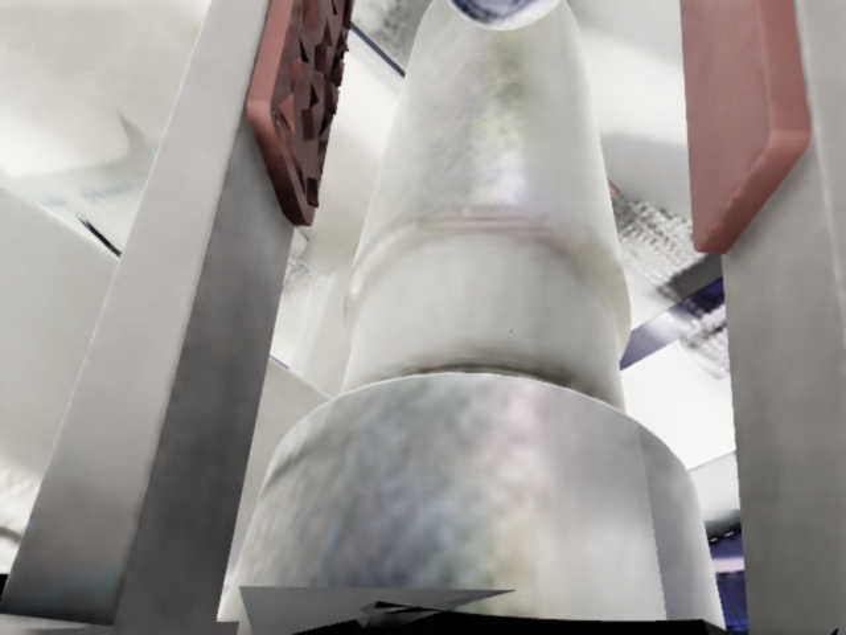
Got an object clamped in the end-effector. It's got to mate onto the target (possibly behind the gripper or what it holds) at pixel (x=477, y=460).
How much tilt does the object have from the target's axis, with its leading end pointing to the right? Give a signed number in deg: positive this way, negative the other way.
+1
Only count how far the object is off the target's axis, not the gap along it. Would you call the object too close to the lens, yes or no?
Yes
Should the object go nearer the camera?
No
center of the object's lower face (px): [476, 515]
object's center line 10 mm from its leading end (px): [472, 577]
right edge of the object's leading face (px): [694, 532]
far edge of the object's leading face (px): [472, 611]
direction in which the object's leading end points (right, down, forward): [0.11, -0.67, 0.73]
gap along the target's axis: 0.018 m
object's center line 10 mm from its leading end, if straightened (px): [473, 577]
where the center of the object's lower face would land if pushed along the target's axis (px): [480, 424]
